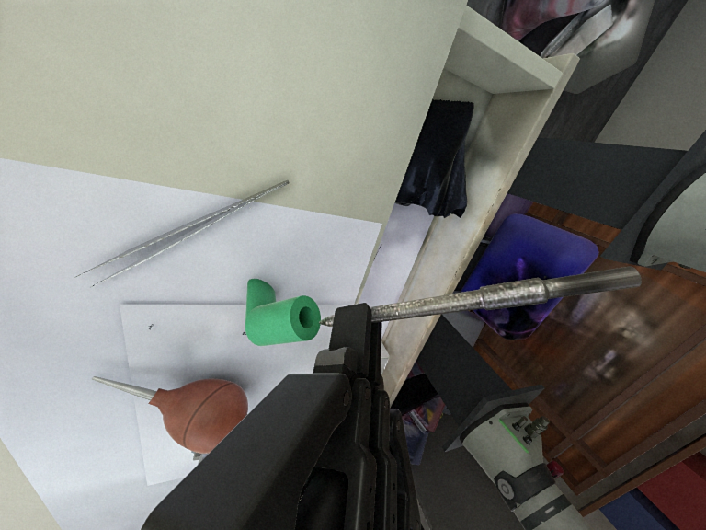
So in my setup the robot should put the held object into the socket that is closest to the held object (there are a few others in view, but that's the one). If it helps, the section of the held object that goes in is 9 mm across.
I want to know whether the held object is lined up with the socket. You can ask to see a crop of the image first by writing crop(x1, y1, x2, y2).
crop(250, 290, 350, 390)
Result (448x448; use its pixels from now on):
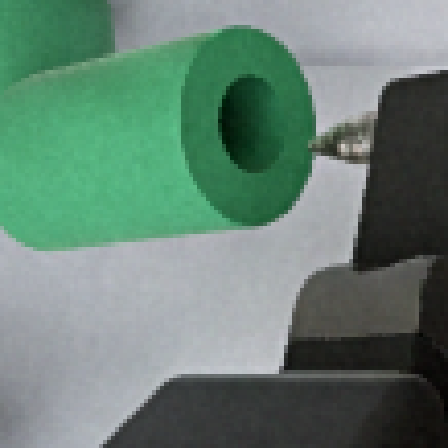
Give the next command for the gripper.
Swing the held object's back end 5 degrees closer to the camera, pivoting on its leading end. Move the held object 5 mm up in the image. Then slide it straight in.
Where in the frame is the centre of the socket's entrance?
(253, 123)
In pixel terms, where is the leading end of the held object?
(310, 147)
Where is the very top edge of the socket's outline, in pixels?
(247, 75)
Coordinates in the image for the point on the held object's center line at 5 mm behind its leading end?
(339, 142)
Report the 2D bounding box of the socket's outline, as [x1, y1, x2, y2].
[218, 75, 285, 172]
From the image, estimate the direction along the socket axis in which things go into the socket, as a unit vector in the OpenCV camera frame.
[-0.84, 0.24, 0.49]
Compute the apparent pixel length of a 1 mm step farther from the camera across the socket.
4.6
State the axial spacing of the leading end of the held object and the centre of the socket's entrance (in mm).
9
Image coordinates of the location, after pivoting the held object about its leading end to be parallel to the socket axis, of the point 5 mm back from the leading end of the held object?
(337, 142)
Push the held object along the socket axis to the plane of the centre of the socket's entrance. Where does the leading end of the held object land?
(265, 154)
